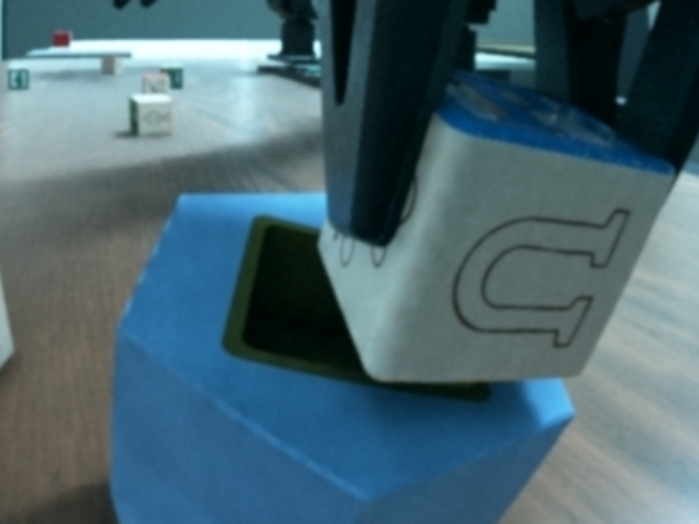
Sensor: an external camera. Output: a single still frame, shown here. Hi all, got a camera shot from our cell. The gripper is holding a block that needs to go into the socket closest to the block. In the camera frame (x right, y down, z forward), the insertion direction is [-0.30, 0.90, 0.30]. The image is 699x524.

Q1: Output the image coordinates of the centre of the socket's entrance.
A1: x=358, y=299
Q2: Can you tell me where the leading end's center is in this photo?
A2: x=442, y=312
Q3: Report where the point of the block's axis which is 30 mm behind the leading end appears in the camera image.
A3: x=518, y=108
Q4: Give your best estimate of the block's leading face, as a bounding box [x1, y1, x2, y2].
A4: [314, 245, 585, 385]
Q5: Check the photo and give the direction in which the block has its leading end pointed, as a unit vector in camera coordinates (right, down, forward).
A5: [-0.29, 0.93, 0.23]
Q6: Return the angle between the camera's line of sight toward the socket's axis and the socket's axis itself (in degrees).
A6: 55 degrees
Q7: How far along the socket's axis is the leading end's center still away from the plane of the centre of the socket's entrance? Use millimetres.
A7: 6 mm
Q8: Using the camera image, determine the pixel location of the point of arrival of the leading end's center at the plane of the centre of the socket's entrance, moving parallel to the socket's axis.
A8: x=428, y=343
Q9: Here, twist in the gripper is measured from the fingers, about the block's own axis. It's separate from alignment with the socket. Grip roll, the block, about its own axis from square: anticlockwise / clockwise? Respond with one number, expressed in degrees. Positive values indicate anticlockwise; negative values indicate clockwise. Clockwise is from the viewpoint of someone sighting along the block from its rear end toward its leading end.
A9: 5
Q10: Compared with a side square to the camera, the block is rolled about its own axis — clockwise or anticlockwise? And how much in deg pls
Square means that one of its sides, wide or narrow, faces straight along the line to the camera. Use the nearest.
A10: anticlockwise, 33 degrees
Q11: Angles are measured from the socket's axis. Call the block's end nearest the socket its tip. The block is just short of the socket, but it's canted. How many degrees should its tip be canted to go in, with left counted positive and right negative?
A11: +2°
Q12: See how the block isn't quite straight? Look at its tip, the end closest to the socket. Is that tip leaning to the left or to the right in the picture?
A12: Right
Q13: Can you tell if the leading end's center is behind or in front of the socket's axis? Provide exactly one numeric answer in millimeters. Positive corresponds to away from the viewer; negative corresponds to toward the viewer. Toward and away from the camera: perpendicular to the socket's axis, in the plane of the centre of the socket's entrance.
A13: -4
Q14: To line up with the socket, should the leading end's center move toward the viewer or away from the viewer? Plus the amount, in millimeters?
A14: away, 4 mm
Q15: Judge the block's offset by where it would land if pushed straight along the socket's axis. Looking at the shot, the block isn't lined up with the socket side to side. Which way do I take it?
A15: Left
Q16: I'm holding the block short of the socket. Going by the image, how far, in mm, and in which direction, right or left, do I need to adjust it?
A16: 12 mm, left
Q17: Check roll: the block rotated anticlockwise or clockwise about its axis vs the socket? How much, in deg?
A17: anticlockwise, 12 degrees
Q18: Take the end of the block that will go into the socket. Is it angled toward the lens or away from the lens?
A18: Toward the lens
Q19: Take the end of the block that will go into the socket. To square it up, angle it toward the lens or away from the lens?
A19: Away from the lens
